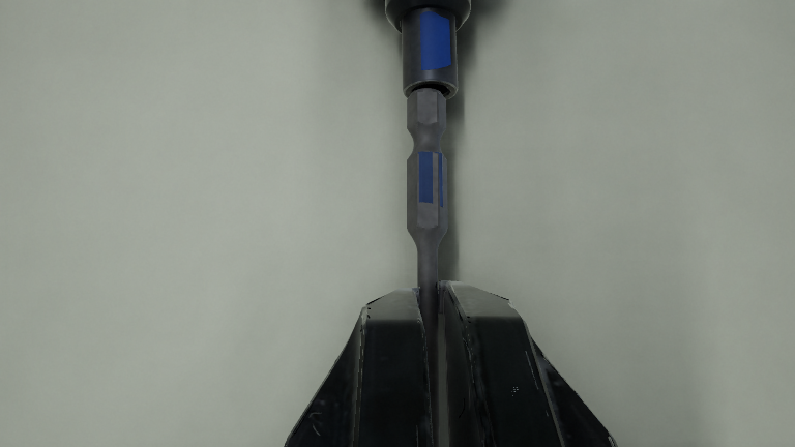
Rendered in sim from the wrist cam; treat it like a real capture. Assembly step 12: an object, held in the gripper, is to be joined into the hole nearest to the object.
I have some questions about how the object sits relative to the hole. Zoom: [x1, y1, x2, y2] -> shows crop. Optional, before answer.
[300, 40, 540, 280]
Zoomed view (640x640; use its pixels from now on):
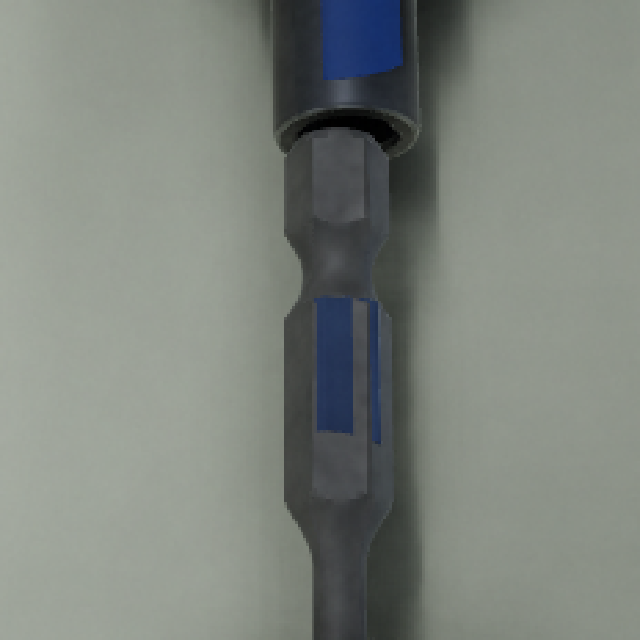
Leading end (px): (336, 143)
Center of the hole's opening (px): (347, 139)
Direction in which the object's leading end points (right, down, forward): [0.00, -0.97, 0.25]
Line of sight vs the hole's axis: 66°
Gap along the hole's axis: 2 mm
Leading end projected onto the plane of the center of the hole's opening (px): (335, 120)
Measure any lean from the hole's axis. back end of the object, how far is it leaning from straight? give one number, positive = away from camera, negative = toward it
-2°
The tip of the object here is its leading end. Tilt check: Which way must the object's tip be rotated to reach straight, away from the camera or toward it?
The tip must be rotated 2° toward the camera.
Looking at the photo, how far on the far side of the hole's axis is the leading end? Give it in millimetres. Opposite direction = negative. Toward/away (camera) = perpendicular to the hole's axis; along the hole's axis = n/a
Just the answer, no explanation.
-3
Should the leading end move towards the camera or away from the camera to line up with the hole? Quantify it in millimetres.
Away, 3 mm
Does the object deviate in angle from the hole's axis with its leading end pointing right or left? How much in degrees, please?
Right, 1°
